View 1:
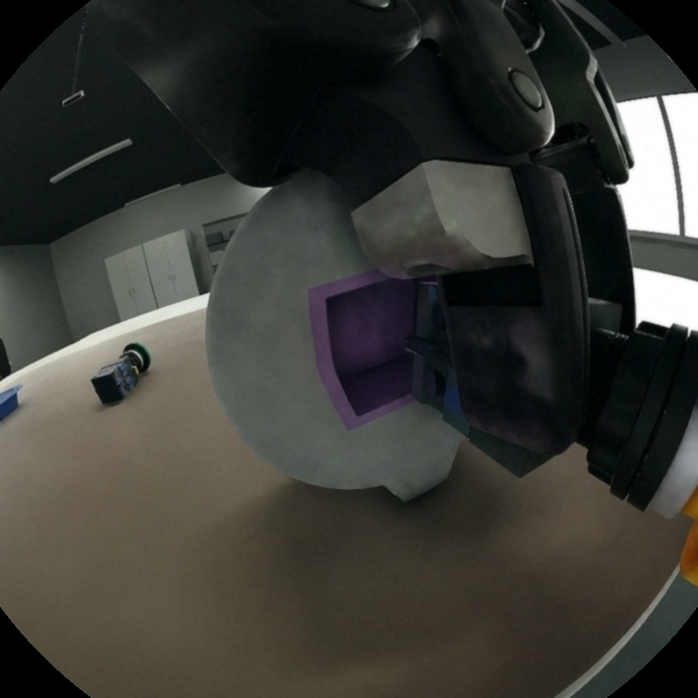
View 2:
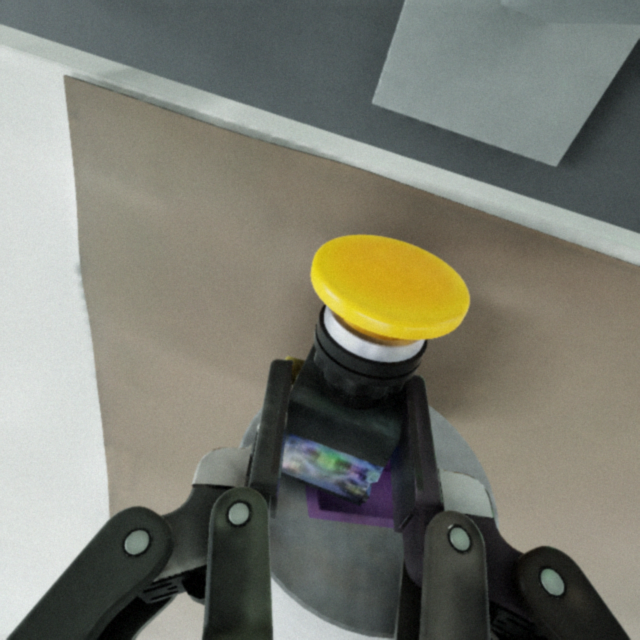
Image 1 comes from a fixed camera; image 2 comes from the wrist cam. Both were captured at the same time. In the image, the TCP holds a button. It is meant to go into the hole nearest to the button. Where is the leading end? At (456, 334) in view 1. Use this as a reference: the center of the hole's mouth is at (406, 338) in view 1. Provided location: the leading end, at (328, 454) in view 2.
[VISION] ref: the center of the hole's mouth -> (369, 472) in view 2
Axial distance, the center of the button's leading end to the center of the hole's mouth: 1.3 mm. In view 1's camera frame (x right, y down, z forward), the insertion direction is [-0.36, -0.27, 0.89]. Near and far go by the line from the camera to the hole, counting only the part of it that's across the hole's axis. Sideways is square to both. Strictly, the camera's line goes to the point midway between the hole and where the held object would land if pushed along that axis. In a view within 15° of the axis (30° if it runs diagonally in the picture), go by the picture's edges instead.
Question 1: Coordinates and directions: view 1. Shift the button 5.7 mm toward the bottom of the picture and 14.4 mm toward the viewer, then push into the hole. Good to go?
Not yet. Twist the button 15 degrees anticlockwise, as seen from its rear end. Then make that move, and slide it straight in.

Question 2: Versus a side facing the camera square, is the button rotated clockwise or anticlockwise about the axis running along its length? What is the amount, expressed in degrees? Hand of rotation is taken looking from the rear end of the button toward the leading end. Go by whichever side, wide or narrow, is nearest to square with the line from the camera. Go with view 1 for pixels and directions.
anticlockwise, 18 degrees
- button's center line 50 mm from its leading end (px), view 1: (636, 405)
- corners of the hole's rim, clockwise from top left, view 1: (315, 301), (457, 260), (468, 365), (349, 420)
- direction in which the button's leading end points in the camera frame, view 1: [-0.37, -0.26, 0.89]
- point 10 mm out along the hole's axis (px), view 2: (376, 456)
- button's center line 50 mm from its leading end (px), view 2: (363, 353)
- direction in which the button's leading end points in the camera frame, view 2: [-0.18, 0.77, 0.61]
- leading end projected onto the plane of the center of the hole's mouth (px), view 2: (327, 456)
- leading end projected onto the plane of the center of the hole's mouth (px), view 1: (454, 333)
